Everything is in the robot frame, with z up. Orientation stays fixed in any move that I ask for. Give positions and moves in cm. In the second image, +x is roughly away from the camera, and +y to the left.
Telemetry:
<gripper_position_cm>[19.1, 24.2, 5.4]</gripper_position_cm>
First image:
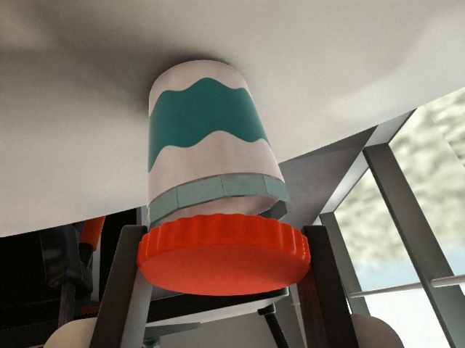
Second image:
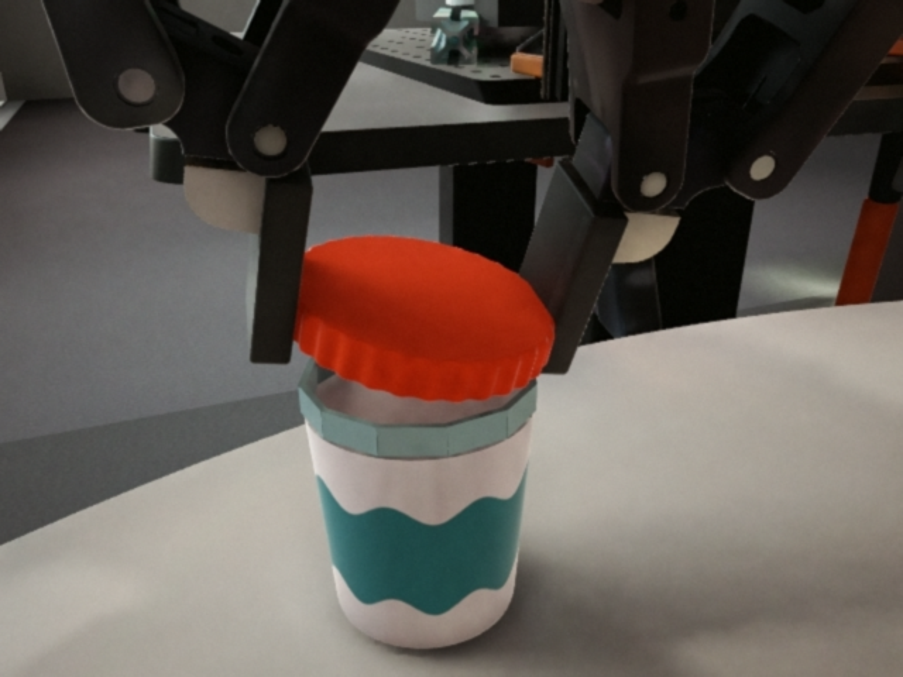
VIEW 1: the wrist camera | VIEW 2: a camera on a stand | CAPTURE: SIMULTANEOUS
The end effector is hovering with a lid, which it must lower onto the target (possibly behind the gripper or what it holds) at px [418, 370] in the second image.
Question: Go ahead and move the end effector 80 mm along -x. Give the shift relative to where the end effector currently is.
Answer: [-8.0, 0.0, 0.0]
